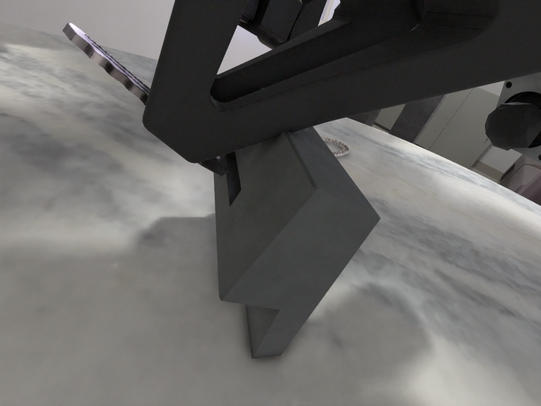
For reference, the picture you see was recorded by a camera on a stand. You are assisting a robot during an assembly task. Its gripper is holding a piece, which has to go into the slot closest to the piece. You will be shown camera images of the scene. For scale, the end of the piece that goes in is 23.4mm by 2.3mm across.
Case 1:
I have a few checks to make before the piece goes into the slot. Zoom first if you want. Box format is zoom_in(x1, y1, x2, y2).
zoom_in(0, 0, 310, 310)
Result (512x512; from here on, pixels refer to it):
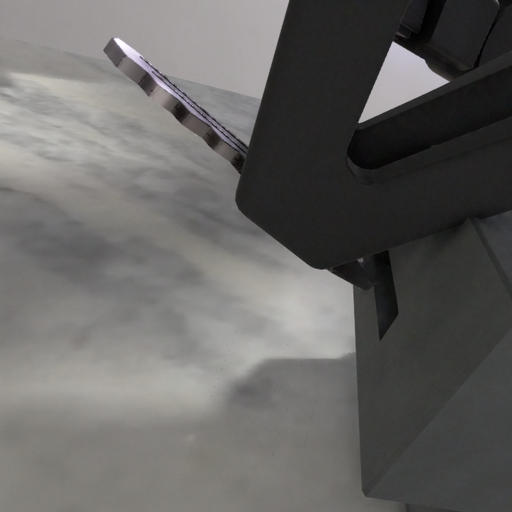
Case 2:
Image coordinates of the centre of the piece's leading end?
(372, 268)
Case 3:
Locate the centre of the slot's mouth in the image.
(382, 280)
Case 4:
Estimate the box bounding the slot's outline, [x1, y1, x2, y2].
[370, 232, 399, 341]
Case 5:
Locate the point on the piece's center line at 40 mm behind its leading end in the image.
(156, 82)
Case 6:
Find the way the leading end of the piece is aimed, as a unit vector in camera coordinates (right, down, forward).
[0.62, 0.53, 0.58]
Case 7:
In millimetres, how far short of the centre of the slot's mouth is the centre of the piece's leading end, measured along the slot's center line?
1.8 mm
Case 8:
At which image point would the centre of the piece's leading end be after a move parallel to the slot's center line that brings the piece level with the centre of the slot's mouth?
(381, 272)
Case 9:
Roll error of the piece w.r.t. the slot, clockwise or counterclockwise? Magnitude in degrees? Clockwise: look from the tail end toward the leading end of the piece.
counterclockwise, 2°
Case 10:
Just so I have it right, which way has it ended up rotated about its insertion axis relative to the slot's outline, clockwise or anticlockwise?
Anticlockwise
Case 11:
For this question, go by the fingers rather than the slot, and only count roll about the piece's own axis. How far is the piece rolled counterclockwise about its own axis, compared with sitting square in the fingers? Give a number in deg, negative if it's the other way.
-2
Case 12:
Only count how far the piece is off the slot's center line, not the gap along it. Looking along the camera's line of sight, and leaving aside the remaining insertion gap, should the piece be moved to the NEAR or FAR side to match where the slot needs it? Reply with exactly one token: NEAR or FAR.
NEAR
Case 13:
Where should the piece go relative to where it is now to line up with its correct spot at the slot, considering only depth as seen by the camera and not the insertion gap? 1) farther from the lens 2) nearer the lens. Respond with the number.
2
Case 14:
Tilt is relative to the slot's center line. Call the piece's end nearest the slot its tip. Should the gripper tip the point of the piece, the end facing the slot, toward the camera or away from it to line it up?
Toward the camera
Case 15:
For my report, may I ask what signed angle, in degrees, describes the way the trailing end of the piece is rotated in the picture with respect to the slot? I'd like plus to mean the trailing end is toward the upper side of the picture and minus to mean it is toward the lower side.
+16°
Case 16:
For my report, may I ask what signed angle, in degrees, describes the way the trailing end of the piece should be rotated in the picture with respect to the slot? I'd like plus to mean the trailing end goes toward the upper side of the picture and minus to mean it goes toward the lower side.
-16°
